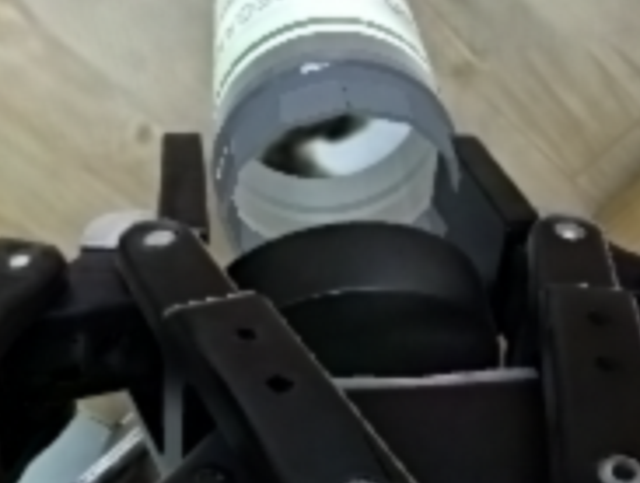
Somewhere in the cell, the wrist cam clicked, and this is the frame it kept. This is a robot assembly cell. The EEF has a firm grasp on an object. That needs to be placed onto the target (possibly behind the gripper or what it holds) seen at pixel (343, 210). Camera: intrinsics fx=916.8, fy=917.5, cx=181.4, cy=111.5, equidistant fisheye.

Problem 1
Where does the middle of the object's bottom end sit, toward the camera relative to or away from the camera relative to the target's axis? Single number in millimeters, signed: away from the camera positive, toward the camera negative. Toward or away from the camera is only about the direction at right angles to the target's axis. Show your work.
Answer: Leading end at (340, 324), target at (343, 210)
Gap along the axis ≈ 18.9 mm
Pushed straight on, it lands at (329, 249)
Its miss has a component of 35.7 px away from the camera
Scale that way ≈ 4.1 px/mm
Offset = 35.7 / 4.1 = 8.7 mm
=> 8.7
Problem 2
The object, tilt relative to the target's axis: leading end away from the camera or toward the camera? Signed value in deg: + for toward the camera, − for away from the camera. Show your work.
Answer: If it were straight, the object would be seen about 48° from end-on
It's seen about 53° from end-on
Its tail end leans 53 - 48 = 5° away from the camera, so its leading end points toward the camera
=> 5
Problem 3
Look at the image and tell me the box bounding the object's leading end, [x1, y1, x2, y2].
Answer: [190, 220, 484, 405]
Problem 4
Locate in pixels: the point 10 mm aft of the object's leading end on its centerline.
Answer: (348, 372)
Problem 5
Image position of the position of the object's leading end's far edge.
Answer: (352, 402)
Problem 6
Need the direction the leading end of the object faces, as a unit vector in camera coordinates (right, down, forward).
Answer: [-0.02, -0.62, 0.78]
